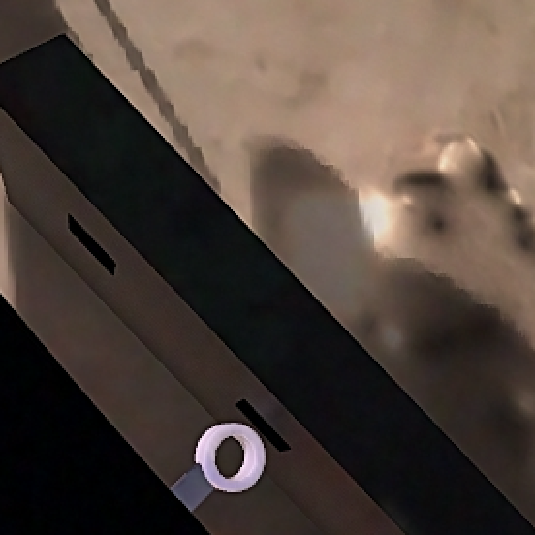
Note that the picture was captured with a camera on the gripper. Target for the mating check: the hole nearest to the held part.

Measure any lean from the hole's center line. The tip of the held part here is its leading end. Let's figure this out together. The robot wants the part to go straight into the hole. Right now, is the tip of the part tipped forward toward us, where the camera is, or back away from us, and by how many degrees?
Forward toward us, 4 degrees.
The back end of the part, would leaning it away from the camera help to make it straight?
No
